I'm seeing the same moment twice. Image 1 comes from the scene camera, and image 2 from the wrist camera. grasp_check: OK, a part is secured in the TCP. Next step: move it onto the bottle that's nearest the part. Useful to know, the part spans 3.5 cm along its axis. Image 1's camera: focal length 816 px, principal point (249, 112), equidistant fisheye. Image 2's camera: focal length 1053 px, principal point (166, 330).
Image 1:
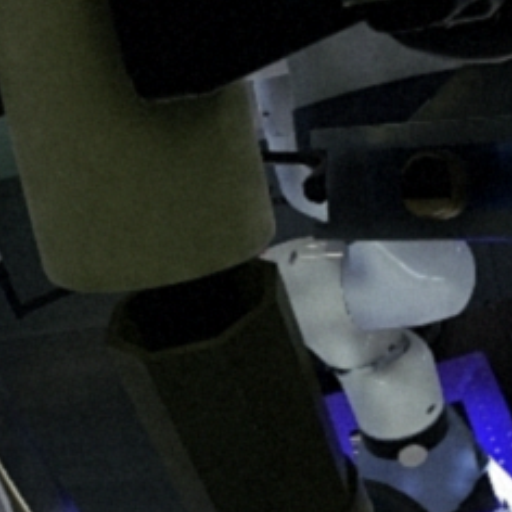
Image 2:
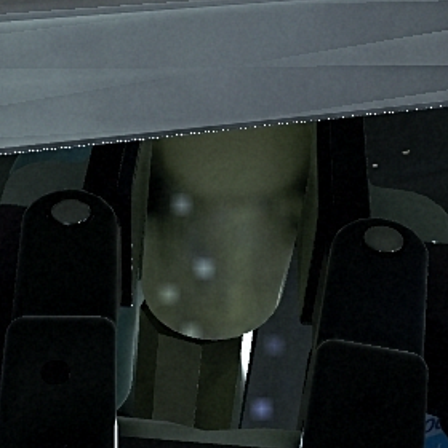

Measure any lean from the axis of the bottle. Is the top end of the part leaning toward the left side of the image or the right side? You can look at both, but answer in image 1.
Right side
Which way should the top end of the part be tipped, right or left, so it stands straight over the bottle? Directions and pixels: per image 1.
It should be tipped left.
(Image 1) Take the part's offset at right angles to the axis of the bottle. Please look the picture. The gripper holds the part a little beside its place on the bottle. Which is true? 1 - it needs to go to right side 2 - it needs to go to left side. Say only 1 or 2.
1
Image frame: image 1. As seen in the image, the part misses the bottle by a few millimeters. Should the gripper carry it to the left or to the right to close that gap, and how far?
To the right, 1.1 mm
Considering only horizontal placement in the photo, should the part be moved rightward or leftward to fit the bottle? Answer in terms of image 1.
It should be moved rightward.
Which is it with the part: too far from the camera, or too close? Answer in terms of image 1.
Too far from the camera, 1.6 mm.
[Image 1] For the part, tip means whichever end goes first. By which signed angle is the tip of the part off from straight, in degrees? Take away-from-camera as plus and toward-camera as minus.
-10°
